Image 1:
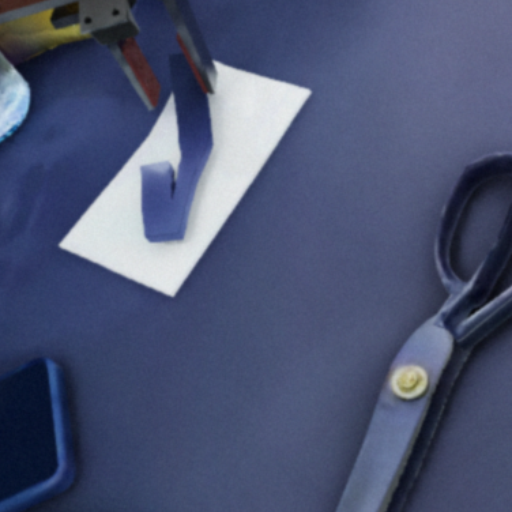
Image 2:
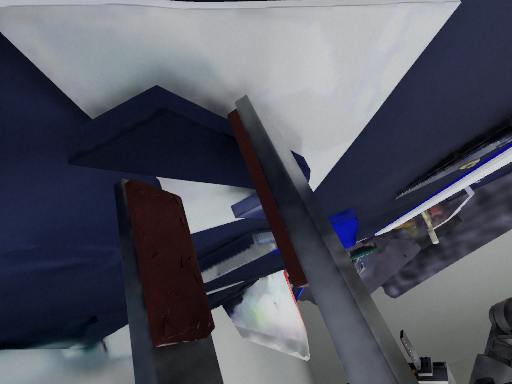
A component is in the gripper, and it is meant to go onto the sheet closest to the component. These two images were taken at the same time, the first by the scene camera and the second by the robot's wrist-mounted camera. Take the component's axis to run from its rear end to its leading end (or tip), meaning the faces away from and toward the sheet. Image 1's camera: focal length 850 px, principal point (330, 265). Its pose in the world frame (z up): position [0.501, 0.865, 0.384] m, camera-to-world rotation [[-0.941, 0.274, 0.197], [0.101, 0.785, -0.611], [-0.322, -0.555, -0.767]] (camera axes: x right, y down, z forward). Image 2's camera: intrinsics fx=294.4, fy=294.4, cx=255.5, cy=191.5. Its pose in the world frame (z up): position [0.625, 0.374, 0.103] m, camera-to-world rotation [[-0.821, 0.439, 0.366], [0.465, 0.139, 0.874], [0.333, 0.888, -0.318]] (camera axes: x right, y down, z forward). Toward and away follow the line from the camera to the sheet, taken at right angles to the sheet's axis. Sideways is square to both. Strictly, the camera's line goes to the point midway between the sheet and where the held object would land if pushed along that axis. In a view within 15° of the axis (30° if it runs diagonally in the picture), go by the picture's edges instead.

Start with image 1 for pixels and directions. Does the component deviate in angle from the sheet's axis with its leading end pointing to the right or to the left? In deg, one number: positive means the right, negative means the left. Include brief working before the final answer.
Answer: Leading end at (182, 142)
10 mm back along its center line: (175, 132)
If it were straight, that would be at (175, 131)
The difference has a component of 0.4 px to the right
At about 1.67 px/mm, that's 0.4 / 1.67 = 0.2 mm
Its rear end leans asin(0.2 / 10) = 1° that way, so its leading end points to the left
So: -1
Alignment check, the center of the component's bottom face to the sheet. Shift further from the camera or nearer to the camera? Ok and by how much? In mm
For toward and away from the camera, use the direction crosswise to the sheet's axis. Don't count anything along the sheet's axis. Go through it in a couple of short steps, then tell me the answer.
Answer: Image 1: leading end at (182, 142), sheet at (185, 161)
Image 2: leading end at (256, 176), sheet at (254, 167)
Let g be the gap along the axis, d the offset away from image 1's camera, and s the offset to the right in image 1
s ≈ 5.3 mm
In image 1 it looks 9.9 mm out along the axis: 0.78 g + 0.63 d = 9.9
In image 2 it looks 4.1 mm out along the axis: 0.92 g - 0.28 d - 0.28 s = 4.1
Solving: g = 7.9 mm, d = 6.0 mm
So: Nearer, 6.0 mm
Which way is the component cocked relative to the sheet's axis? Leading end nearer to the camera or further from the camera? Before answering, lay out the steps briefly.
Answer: If it were straight, the component would be seen about 52° from end-on
It's seen about 49° from end-on
Its rear end leans 52 - 49 = 3° nearer to the camera, so its leading end points further from the camera
So: Further
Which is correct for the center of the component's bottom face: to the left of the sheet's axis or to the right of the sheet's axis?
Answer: Right
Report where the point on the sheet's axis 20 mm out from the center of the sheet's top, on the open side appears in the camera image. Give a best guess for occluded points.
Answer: (169, 139)
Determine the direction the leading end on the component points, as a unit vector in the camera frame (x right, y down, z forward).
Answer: [0.28, 0.53, 0.80]
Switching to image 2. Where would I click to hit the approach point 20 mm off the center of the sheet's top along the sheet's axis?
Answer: (269, 207)
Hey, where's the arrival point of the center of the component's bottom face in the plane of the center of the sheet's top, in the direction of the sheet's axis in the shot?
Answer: (250, 160)
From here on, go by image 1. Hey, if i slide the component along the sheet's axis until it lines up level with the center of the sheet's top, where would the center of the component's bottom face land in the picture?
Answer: (188, 151)
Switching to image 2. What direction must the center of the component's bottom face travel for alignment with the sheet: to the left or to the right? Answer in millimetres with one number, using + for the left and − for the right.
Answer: -0.5
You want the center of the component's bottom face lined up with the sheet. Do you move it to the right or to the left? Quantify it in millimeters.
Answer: Right, 0.5 mm
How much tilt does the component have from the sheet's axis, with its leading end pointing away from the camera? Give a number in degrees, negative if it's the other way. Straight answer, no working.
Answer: -1
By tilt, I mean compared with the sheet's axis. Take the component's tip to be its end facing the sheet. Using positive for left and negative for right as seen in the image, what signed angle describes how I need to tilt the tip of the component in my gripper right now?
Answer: -3°
